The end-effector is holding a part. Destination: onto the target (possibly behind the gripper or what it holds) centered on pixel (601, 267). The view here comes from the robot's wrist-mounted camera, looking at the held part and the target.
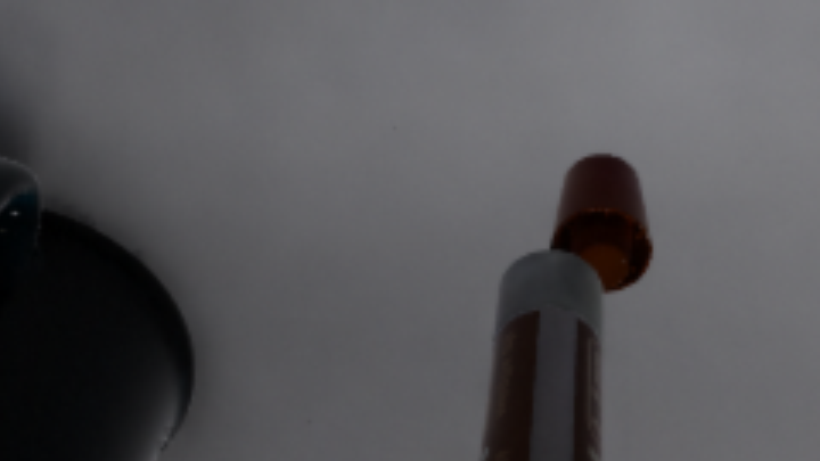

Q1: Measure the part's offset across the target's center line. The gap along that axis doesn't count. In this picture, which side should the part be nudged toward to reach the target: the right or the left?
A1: It should be nudged toward the right.
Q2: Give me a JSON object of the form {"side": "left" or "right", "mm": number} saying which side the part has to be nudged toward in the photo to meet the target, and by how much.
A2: {"side": "right", "mm": 8.4}
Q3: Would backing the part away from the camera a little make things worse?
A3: No
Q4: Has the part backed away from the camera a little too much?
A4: No
